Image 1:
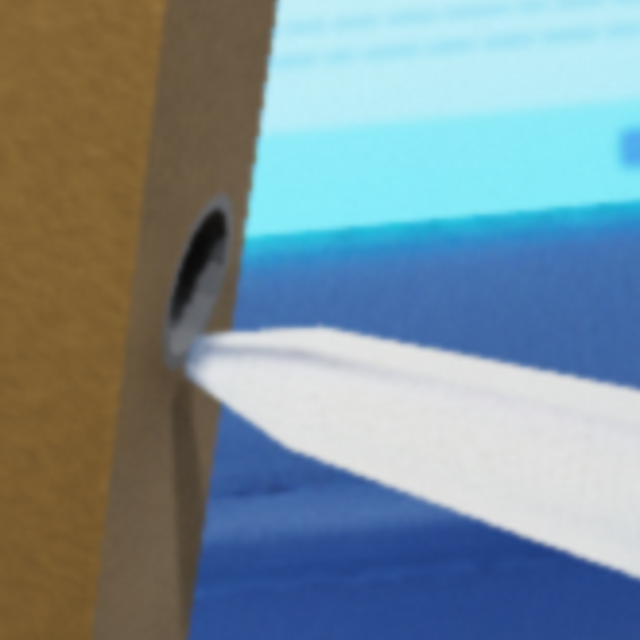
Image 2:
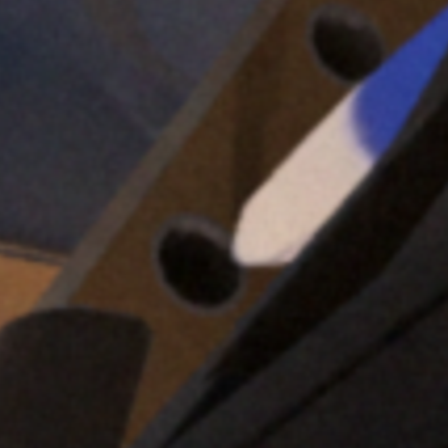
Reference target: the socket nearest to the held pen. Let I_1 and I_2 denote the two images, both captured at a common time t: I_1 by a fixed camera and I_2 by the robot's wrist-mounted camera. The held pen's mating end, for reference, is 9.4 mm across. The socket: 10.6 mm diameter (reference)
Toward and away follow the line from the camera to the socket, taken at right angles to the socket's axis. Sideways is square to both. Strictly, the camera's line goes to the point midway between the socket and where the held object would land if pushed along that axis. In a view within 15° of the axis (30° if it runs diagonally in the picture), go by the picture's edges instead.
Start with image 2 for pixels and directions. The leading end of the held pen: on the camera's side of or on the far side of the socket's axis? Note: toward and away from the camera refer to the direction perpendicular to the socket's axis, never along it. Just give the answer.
Far side
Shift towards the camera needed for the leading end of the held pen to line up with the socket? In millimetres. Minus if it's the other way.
4
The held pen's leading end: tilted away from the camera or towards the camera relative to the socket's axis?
Away
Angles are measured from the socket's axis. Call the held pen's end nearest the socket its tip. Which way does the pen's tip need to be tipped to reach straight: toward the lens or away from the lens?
Toward the lens, by 2°.
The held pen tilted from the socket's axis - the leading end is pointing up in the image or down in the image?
Up
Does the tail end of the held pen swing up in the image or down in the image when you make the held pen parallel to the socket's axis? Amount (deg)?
Up, 2 degrees
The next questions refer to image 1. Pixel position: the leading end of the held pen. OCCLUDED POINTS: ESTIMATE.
(193, 356)
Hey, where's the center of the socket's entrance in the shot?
(198, 281)
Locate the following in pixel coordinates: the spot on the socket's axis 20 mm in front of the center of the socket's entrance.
(481, 364)
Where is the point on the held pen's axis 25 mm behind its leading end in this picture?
(552, 458)
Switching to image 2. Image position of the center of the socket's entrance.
(200, 263)
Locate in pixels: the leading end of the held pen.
(242, 253)
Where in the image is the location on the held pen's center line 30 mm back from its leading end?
(374, 146)
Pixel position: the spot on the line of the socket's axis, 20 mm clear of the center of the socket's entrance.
(282, 187)
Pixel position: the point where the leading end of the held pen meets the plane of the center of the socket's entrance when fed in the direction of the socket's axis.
(236, 259)
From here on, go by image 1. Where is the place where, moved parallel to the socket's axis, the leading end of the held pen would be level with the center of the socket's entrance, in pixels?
(174, 350)
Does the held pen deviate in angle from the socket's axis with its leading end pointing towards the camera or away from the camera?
Away
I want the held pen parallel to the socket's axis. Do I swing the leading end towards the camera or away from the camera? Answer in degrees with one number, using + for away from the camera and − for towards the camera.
-2
